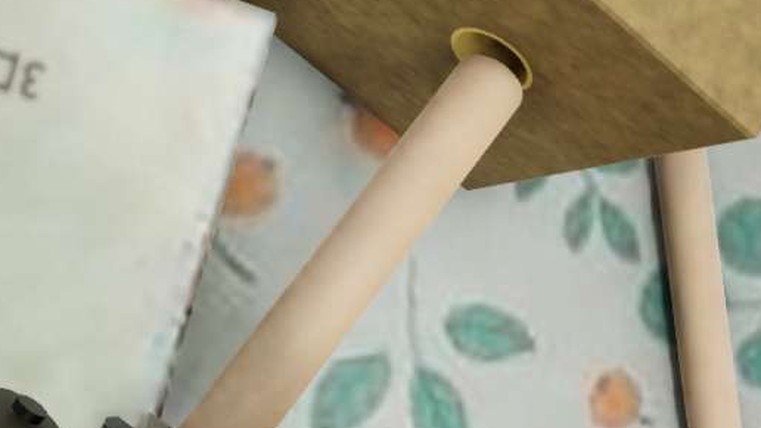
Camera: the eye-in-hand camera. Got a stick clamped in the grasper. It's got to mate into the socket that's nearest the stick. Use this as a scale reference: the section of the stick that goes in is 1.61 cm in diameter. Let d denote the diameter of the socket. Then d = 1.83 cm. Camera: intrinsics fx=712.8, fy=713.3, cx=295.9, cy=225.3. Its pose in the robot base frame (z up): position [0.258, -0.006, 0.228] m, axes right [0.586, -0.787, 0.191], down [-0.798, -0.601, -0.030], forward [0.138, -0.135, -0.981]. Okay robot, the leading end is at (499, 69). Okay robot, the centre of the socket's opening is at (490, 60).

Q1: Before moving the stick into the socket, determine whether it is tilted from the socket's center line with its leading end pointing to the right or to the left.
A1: right
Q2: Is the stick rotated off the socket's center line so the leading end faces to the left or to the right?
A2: right
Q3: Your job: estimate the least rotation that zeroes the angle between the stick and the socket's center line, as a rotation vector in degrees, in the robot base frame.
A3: [0, 3, 1]
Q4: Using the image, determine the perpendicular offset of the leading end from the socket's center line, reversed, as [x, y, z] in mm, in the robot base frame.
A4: [0.0, 2.3, -2.9]
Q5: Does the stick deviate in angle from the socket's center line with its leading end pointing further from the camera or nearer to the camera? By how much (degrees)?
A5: 2.5 deg nearer
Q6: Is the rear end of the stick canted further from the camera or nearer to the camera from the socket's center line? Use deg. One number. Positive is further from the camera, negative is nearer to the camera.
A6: +2.5
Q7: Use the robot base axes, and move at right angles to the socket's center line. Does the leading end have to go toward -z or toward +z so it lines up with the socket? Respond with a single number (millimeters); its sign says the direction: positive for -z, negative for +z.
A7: +2.9
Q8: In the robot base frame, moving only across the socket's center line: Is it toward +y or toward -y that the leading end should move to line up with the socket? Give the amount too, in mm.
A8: 2.3 mm +y
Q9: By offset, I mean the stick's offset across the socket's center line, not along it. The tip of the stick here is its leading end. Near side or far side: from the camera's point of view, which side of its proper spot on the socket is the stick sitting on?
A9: Near side
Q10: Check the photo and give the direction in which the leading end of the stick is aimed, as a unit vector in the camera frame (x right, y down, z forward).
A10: [0.61, -0.79, 0.09]
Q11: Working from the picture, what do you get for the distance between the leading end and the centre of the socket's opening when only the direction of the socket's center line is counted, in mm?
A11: 1.8
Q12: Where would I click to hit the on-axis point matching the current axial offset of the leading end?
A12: (486, 66)
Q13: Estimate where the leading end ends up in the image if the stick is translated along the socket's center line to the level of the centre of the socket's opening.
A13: (504, 63)
